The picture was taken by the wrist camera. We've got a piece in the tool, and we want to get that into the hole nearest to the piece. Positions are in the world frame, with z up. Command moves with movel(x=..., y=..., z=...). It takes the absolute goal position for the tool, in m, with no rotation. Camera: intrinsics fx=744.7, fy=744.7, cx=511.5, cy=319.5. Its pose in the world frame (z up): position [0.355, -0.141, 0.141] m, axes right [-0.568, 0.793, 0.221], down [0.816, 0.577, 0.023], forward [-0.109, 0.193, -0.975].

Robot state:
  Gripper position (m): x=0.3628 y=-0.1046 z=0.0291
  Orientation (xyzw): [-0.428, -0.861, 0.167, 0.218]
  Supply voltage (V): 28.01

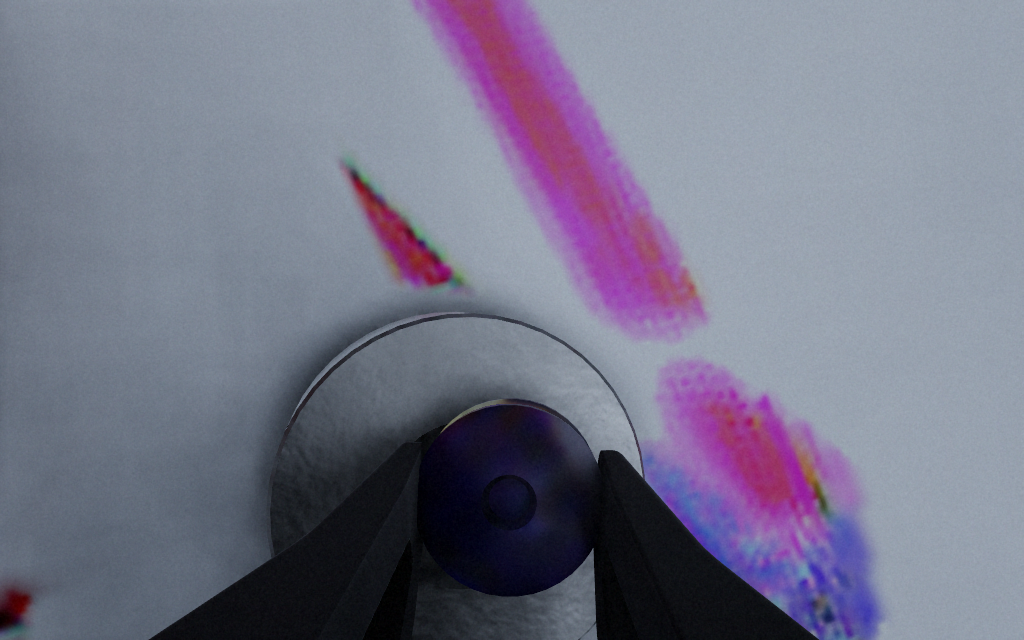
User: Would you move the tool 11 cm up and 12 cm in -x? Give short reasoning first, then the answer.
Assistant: Now at x=0.3628 y=-0.1046 z=0.0291
Move by x=-0.1200 y=0.0000 z=0.1100
x: 0.3628 - 0.1200 = 0.2428
y: -0.1046 + 0.0000 = -0.1046
z: 0.0291 + 0.1100 = 0.1391
Final answer: movel(x=0.2428, y=-0.1046, z=0.1391)
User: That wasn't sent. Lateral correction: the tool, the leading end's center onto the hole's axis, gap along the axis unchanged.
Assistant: movel(x=0.3702, y=-0.1062, z=0.0291)
